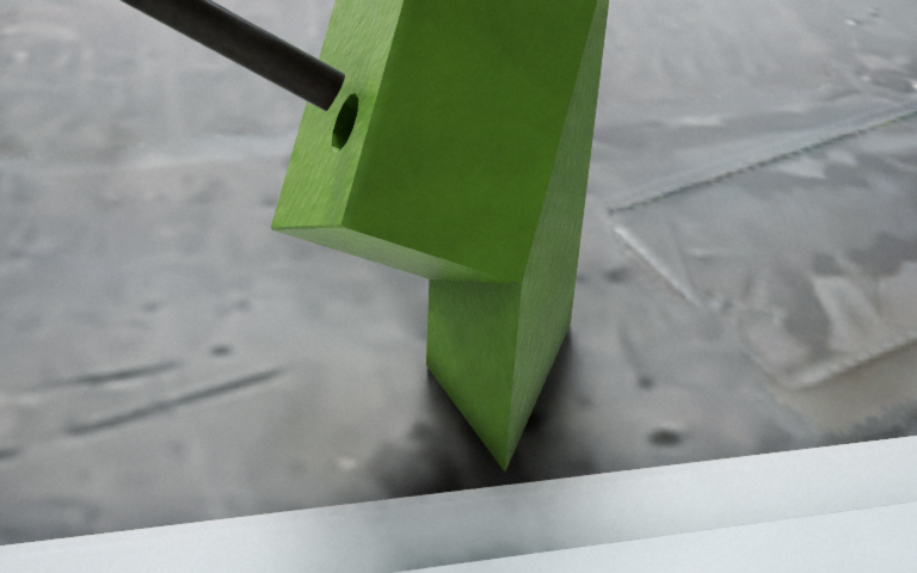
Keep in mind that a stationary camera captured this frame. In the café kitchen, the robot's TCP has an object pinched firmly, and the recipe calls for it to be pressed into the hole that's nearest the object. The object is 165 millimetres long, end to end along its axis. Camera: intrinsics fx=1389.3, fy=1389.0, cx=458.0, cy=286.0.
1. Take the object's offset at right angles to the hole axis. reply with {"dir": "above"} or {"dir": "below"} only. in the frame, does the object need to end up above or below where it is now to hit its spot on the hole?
{"dir": "below"}
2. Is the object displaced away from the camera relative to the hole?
No
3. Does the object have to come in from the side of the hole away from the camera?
No
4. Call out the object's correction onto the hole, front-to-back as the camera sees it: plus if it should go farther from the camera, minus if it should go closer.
+1.3 mm
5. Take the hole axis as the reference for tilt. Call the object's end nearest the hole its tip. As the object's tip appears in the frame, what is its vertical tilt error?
Tip tilted down
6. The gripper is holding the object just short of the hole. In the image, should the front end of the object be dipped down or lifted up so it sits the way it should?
up
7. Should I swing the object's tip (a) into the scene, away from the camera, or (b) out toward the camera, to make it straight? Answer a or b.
a
